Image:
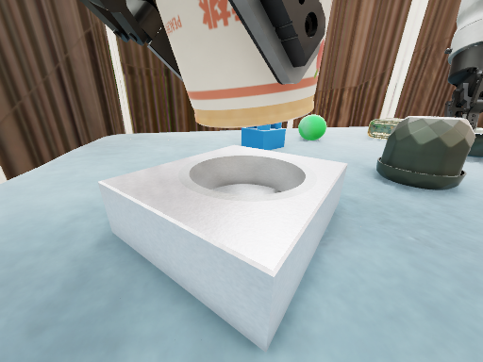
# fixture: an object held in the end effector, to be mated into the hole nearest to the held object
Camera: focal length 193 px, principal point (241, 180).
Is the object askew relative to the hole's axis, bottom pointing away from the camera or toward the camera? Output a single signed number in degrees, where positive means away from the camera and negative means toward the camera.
7
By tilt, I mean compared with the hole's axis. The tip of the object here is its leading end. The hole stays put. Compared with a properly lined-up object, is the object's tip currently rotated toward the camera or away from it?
The tip is rotated 7° away from the camera.
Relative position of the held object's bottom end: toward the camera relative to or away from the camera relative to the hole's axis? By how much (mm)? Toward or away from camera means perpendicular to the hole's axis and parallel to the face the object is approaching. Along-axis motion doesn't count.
Hard to tell from this view: probably between 11 mm toward and 1 mm toward. I'd look again from closer, or from another side.
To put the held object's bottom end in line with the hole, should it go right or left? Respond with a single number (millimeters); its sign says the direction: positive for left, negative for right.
3
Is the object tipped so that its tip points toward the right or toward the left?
Its tip points toward the right.
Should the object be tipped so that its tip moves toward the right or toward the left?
Its tip should move toward the left.
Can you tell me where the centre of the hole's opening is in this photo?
(247, 169)
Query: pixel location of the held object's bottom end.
(253, 112)
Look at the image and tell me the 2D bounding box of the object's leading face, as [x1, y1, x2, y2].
[196, 102, 313, 128]
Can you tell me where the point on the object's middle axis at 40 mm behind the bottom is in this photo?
(247, 37)
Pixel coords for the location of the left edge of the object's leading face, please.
(197, 118)
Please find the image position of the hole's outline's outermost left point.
(191, 168)
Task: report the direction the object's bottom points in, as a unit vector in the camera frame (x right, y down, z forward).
[0.11, 0.87, 0.48]
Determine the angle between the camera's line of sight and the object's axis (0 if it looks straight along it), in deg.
80°
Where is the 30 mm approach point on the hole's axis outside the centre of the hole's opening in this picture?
(248, 128)
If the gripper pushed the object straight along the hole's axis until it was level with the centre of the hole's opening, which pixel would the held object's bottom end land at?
(250, 172)
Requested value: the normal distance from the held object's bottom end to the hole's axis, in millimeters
6 mm
